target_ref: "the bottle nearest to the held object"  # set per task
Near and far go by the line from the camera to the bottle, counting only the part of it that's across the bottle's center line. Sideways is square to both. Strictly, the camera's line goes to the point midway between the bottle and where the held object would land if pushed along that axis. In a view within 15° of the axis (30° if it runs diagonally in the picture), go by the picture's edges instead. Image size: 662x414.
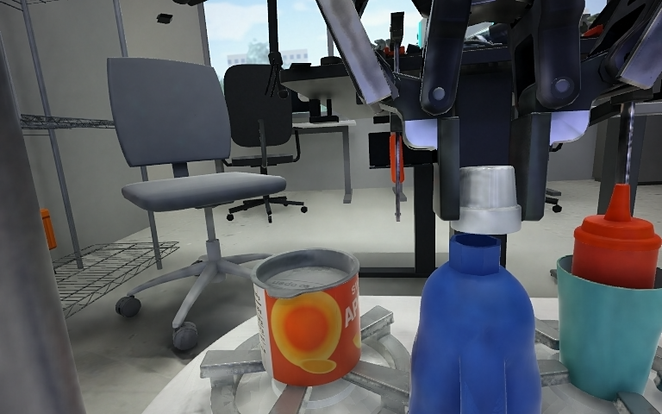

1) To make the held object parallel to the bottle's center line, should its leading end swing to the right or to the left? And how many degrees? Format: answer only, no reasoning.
left, 1 degree

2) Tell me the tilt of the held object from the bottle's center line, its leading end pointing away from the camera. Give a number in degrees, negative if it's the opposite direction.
-3

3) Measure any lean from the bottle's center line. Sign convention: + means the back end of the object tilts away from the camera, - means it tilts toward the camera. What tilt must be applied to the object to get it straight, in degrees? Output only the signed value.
-3

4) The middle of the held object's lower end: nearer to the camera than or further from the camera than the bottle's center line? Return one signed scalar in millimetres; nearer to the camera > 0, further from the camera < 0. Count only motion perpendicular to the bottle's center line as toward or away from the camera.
1.9
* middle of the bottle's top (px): [474, 239]
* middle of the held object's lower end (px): [484, 227]
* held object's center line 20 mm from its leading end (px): [485, 176]
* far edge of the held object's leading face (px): [484, 221]
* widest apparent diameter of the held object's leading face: 71 px
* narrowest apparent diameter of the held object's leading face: 13 px
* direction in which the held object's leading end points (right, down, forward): [0.05, 0.99, 0.15]
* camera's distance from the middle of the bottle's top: 14.5 cm
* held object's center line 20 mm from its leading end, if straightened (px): [486, 176]
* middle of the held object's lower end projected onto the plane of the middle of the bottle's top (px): [483, 241]
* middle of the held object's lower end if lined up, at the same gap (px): [475, 226]
